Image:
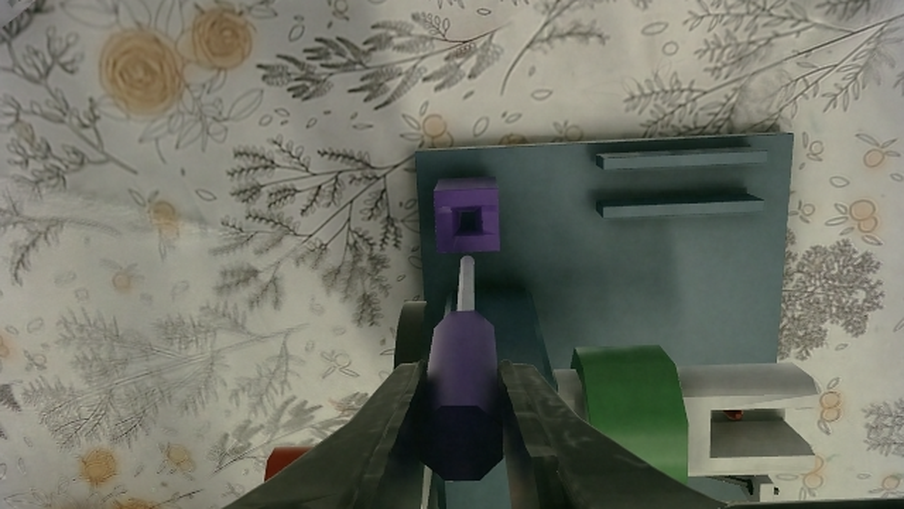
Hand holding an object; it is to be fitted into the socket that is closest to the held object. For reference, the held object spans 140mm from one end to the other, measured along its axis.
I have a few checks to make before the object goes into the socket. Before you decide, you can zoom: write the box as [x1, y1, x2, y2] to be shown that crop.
[360, 170, 530, 340]
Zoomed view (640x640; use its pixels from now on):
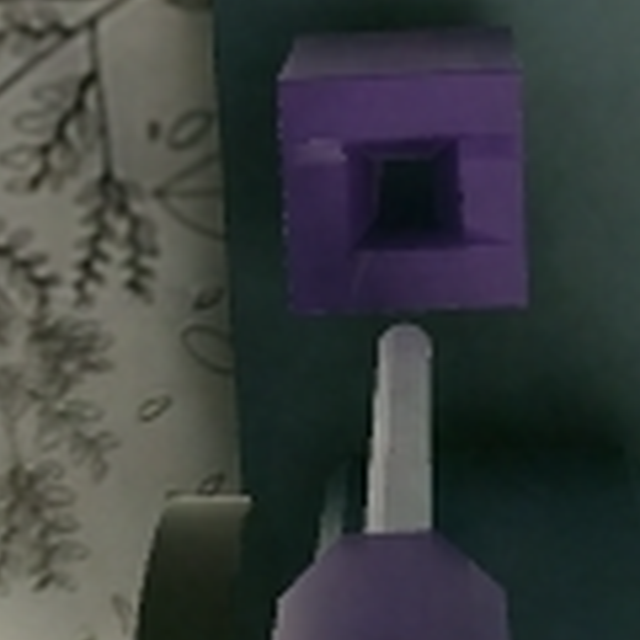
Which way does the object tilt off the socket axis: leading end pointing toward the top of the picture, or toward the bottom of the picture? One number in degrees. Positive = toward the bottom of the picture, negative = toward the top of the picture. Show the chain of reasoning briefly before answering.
Leading end at (404, 343)
50 mm back along its center line: (399, 488)
If it were straight, that would be at (395, 492)
The difference has a component of 4.9 px toward the top of the picture
At about 11.18 px/mm, that's 4.9 / 11.18 = 0.4 mm
Its tail end leans asin(0.4 / 50) = 0° that way
=> 0
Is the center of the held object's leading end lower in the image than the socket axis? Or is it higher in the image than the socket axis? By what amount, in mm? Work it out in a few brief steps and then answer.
Leading end at (404, 343), socket at (403, 194)
Gap along the axis ≈ 11.0 mm
Pushed straight in, it lands at (406, 317)
Its miss has a component of 123.1 px toward the bottom of the picture
Scale that way ≈ 9.01 px/mm
Offset = 123.1 / 9.01 = 13.7 mm
=> lower, 13.7 mm
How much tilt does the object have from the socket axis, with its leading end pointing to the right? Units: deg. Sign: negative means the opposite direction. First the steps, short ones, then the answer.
Leading end at (404, 343)
50 mm back along its center line: (399, 488)
If it were straight, that would be at (395, 492)
The difference has a component of 4.1 px to the right
At about 11.75 px/mm, that's 4.1 / 11.75 = 0.3 mm
Its tail end leans asin(0.3 / 50) = 0° that way
=> 0
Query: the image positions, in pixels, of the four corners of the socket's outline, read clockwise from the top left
(348, 144), (453, 140), (457, 242), (354, 247)
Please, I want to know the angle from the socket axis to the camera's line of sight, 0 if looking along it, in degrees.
11°
